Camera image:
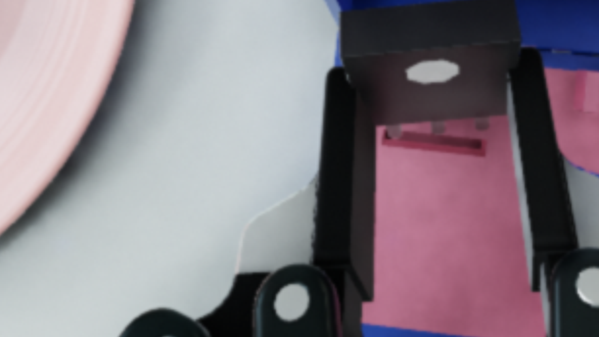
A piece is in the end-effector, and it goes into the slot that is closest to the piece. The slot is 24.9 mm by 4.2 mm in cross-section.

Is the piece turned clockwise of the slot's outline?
No.

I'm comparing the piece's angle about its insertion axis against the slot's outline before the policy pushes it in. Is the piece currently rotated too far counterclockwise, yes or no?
Yes.

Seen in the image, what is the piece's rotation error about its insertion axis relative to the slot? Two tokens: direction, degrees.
anticlockwise 11

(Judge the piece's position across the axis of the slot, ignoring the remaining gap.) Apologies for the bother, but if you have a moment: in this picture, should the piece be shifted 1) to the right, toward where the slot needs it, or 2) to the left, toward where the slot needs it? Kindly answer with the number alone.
2

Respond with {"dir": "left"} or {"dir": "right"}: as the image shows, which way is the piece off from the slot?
{"dir": "right"}

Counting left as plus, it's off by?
-1.2 mm

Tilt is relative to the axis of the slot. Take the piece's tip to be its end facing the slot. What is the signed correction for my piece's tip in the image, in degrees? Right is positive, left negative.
-3°

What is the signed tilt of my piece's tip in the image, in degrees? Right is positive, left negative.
3°

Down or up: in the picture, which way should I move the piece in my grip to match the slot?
down

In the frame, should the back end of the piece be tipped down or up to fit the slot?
down

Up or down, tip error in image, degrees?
Down 25°

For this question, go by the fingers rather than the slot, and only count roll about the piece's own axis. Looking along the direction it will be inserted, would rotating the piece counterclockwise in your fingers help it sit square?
No

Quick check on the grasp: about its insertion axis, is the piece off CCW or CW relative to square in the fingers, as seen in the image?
CCW

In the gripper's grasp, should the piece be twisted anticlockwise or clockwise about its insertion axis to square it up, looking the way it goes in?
Clockwise
